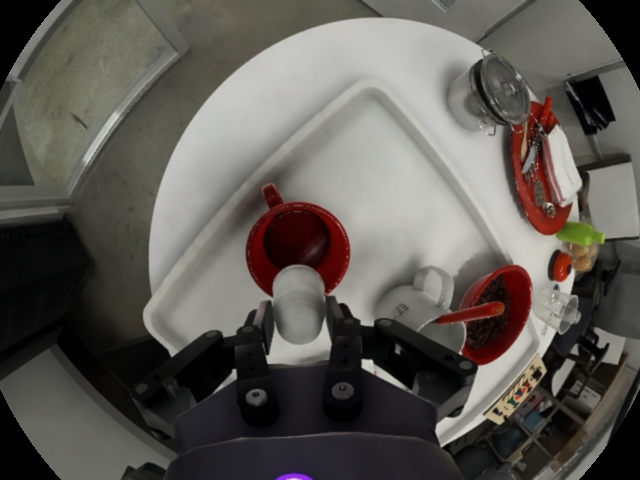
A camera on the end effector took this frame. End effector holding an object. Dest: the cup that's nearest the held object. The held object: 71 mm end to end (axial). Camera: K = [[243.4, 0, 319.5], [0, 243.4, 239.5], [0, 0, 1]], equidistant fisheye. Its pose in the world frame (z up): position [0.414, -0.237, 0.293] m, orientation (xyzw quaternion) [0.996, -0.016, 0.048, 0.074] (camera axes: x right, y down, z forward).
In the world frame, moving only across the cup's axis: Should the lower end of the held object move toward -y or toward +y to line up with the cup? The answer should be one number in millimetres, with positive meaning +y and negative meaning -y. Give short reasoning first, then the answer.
Move to the right ≈ 1.3 mm, along [1.00, 0.00, 0.00]
Move further from the camera ≈ -29.5 mm, along [0.00, -1.00, 0.00]
y: 1.3 × 0.0 + -29.5 × -1.0 = 29.5 mm
So: 29.5
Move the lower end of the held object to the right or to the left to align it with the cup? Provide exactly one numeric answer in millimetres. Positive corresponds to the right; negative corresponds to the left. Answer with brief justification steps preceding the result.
Leading end at (298,289), cup at (298,255)
Gap along the axis ≈ 1.8 mm
Pushed straight in, it lands at (298,288)
Its miss has a component of 1.5 px to the left
Scale that way ≈ 1.15 px/mm
Offset = 1.5 / 1.15 = 1.3 mm
So: 1.3
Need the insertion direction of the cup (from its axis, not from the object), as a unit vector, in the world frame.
[0.00, 0.00, -1.00]
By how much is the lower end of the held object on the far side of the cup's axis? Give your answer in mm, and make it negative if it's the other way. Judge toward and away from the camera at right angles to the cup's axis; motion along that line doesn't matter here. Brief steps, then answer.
Leading end at (298,289), cup at (298,255)
Gap along the axis ≈ 1.8 mm
Pushed straight in, it lands at (298,288)
Its miss has a component of 32.6 px further from the camera
Scale that way ≈ 1.1 px/mm
Offset = 32.6 / 1.1 = 29.6 mm
So: 29.6
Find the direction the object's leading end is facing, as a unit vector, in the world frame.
[0.01, 0.00, -1.00]
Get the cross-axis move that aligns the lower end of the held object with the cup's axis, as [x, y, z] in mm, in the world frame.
[1.3, 29.5, 0.0]
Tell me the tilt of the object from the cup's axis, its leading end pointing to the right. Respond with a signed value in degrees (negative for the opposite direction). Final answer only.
0
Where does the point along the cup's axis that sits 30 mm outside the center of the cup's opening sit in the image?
(298,264)
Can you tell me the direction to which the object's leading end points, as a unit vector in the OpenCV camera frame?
[-0.09, -0.15, 0.98]
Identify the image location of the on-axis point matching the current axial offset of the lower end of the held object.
(298,256)
